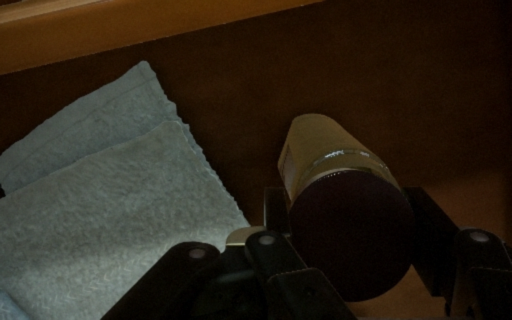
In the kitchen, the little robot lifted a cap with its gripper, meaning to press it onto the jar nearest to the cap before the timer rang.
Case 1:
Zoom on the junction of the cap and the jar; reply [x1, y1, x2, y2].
[220, 60, 480, 320]
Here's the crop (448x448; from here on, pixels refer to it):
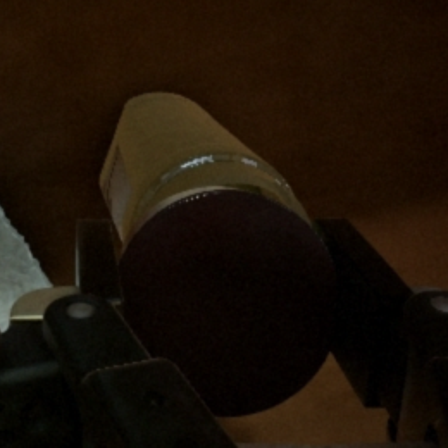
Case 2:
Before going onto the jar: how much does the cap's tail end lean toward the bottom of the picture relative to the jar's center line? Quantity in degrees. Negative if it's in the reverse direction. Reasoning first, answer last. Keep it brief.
Leading end at (214,293)
10 mm back along its center line: (224,302)
If it were straight, that would be at (228,315)
The difference has a component of 12.2 px toward the top of the picture
At about 4.71 px/mm, that's 12.2 / 4.71 = 2.6 mm
Its tail end leans asin(2.6 / 10) = 15° that way, so its leading end points toward the bottom of the picture
Final answer: -15
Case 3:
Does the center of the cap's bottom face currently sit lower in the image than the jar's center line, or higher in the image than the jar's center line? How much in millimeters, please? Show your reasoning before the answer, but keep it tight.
Leading end at (214,293), jar at (230,257)
Gap along the axis ≈ 12.9 mm
Pushed straight on, it lands at (200,268)
Its miss has a component of 10.4 px toward the bottom of the picture
Scale that way ≈ 4.18 px/mm
Offset = 10.4 / 4.18 = 2.5 mm
Final answer: 2.5 mm lower
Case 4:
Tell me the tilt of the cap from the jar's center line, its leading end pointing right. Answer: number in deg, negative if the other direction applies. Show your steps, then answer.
Leading end at (214,293)
10 mm back along its center line: (224,302)
If it were straight, that would be at (228,315)
The difference has a component of 3.7 px left
At about 5.08 px/mm, that's 3.7 / 5.08 = 0.7 mm
Its tail end leans asin(0.7 / 10) = 4° that way, so its leading end points right
Final answer: +4
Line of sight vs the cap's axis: 15°
